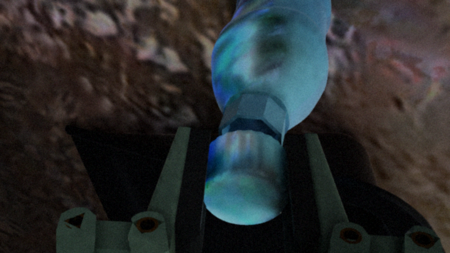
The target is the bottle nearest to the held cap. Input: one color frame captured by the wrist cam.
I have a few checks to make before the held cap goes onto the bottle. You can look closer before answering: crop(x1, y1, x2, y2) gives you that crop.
crop(180, 80, 310, 210)
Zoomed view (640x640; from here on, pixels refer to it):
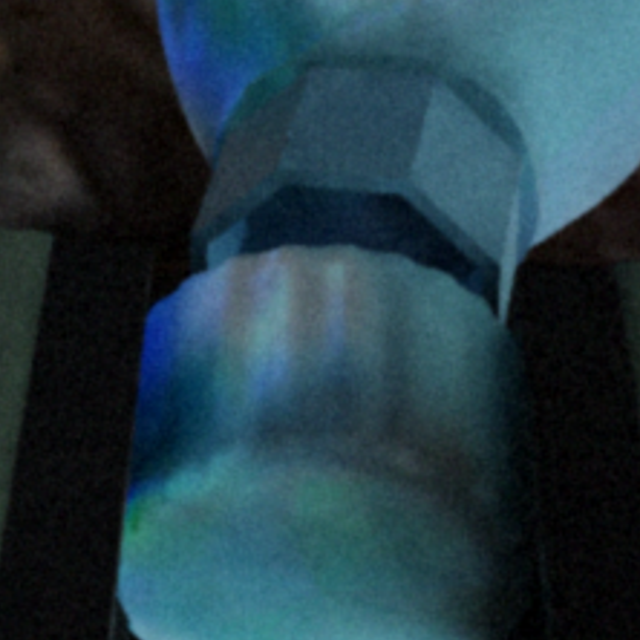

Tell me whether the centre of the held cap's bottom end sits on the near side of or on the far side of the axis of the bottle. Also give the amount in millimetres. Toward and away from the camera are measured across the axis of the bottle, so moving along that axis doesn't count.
1.8 mm to the far side

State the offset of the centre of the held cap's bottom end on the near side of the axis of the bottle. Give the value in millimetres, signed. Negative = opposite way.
-1.8

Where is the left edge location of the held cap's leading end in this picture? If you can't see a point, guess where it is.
[119, 361]

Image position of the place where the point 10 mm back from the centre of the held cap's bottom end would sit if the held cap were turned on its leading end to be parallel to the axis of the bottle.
[301, 472]

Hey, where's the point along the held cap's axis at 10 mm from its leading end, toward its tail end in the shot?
[321, 489]

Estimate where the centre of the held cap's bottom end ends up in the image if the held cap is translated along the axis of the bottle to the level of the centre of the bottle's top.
[341, 323]

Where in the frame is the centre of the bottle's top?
[342, 305]

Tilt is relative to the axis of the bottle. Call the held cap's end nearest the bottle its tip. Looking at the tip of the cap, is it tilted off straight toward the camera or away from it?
Toward

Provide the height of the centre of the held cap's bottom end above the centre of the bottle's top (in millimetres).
9.0

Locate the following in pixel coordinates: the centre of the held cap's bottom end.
[323, 390]

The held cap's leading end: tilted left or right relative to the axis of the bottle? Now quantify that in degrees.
10.2° left

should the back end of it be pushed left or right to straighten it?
left
